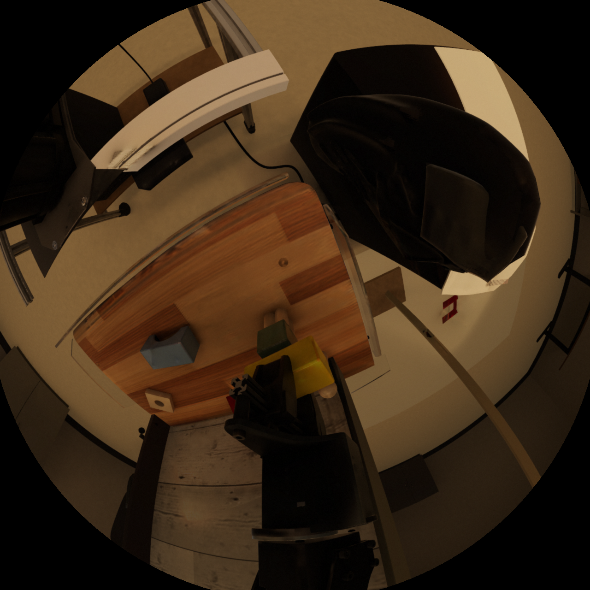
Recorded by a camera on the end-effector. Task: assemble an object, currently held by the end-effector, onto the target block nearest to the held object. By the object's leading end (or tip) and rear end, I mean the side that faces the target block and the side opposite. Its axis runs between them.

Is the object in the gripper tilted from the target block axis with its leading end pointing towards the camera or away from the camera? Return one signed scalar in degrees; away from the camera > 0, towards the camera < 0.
3
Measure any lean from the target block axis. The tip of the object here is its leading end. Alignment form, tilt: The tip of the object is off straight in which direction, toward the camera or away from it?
The tip is off straight by 3° away from the camera.
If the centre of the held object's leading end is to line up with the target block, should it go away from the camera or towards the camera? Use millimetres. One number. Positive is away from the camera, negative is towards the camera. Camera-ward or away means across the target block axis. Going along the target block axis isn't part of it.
0.2
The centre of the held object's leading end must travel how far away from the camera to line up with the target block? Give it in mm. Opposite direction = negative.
0.2
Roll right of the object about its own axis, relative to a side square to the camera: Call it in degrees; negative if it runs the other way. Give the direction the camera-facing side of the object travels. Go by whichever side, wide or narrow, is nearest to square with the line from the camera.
-23
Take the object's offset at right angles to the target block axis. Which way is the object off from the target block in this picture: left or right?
right
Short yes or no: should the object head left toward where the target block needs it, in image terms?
Yes
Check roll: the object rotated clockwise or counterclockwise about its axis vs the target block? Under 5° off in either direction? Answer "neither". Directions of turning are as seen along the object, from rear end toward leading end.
neither
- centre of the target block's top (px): [279, 357]
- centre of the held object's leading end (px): [285, 362]
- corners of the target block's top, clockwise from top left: [255, 352], [287, 338], [302, 360], [273, 373]
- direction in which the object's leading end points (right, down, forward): [-0.13, -0.41, 0.90]
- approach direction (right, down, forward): [-0.13, -0.45, 0.88]
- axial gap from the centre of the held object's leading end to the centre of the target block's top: 7.6 mm
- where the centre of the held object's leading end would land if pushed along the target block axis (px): [284, 356]
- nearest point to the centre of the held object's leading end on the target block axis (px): [280, 363]
